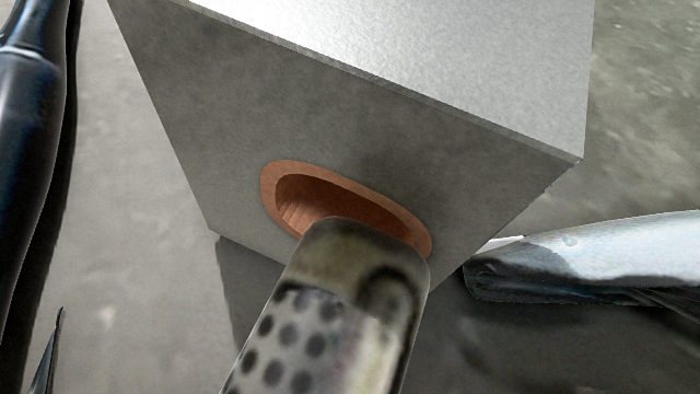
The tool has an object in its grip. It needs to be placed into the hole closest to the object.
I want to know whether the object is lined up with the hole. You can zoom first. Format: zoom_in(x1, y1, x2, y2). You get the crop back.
zoom_in(260, 74, 580, 394)
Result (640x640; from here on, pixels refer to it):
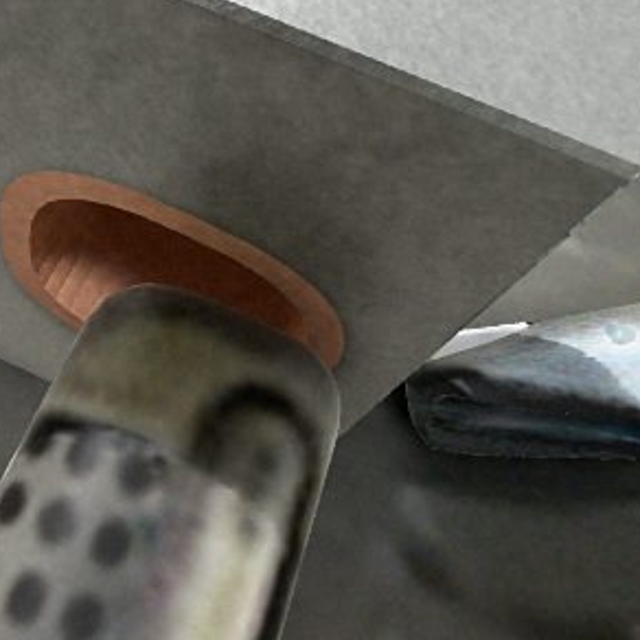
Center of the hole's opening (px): (159, 302)
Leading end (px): (219, 349)
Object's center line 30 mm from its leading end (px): (122, 580)
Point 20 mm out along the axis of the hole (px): (90, 440)
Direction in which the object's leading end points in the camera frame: [0.38, -0.76, 0.52]
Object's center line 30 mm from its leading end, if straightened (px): (121, 580)
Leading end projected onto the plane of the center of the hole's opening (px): (224, 337)
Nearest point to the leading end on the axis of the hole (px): (153, 313)

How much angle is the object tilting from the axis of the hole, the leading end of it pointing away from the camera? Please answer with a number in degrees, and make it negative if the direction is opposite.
0.4

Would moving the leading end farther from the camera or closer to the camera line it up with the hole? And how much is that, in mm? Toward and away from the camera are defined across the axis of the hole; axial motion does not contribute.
Closer, 1.2 mm
